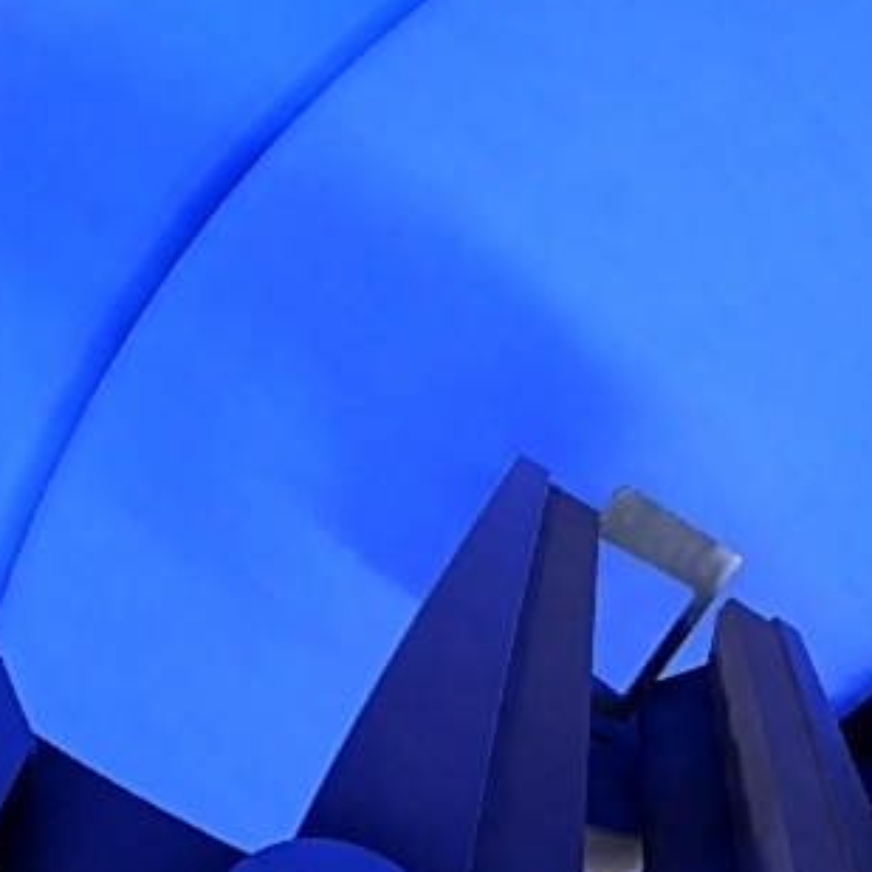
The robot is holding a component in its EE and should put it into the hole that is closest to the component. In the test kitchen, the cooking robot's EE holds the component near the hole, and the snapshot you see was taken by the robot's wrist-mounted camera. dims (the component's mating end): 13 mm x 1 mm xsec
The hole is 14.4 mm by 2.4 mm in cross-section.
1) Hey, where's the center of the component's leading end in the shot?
(589, 709)
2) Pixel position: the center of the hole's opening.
(564, 720)
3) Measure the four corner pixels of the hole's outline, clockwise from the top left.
(518, 694), (607, 736), (609, 746), (518, 703)
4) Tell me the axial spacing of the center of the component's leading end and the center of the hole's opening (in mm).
2.3 mm
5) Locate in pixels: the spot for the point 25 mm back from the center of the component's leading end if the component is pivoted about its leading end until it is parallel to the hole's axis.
(691, 563)
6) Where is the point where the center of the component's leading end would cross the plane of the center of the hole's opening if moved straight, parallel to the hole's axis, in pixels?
(580, 722)
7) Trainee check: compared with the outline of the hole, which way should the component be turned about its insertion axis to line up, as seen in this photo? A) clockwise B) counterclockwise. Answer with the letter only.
A
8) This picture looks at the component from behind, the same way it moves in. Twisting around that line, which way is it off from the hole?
Counterclockwise.
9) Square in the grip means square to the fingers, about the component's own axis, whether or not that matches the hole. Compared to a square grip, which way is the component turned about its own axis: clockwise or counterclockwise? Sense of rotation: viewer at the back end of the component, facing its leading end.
counterclockwise
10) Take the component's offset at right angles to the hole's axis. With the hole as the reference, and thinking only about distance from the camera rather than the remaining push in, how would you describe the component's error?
Further from the camera than the target
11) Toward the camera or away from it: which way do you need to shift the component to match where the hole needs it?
Toward
